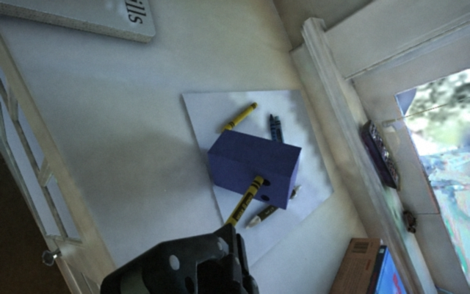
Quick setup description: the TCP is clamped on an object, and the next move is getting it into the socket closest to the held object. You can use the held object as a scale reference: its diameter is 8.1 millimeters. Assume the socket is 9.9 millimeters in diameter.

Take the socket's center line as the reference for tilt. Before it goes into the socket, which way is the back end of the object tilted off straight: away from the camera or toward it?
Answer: The back end is tilted 5° away from the camera.
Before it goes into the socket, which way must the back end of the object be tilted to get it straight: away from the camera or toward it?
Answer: The back end must be tilted 5° toward the camera.
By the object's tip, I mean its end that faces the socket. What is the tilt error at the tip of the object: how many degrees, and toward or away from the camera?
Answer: 5° toward the camera
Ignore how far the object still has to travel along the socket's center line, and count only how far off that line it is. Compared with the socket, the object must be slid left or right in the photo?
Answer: Right
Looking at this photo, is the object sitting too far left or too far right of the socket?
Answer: It's sitting too far left.
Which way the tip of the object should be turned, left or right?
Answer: It should be turned to the left.
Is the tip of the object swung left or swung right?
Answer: It's swung right.
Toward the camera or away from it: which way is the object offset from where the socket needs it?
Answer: Toward
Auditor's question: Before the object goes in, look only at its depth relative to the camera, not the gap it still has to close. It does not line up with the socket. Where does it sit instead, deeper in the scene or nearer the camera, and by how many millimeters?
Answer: Nearer the camera, 3.0 mm
